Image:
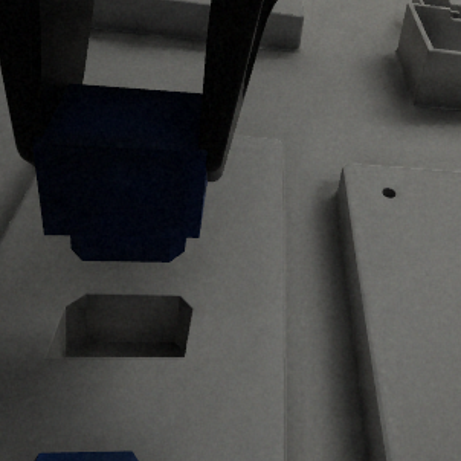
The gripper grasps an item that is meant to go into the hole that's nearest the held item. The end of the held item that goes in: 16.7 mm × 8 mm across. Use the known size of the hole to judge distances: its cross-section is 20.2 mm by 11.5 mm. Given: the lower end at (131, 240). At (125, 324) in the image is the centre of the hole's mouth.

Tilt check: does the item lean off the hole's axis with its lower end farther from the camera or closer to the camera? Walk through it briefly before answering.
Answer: If it were straight, the item would be seen about 45° from end-on
It's seen about 38° from end-on
Its top leans 45 - 38 = 7° closer to the camera, so its lower end points farther from the camera
Answer: Farther

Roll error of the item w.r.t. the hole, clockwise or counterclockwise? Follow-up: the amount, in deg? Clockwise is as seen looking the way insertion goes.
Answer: 1° counterclockwise

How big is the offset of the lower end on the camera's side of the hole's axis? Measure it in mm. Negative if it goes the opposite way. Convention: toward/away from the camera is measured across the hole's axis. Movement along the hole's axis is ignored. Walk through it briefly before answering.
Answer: Lower end at (131, 240), hole at (125, 324)
Gap along the axis ≈ 14.5 mm
Pushed straight in, it lands at (129, 304)
Its miss has a component of 19.6 px farther from the camera
Scale that way ≈ 5.16 px/mm
Offset = 19.6 / 5.16 = 3.8 mm
Answer: -3.8
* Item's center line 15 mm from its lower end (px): (131, 173)
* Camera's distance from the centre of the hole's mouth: 11.3 cm
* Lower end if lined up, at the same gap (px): (127, 259)
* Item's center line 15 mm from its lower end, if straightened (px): (134, 164)
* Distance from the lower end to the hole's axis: 3.8 mm
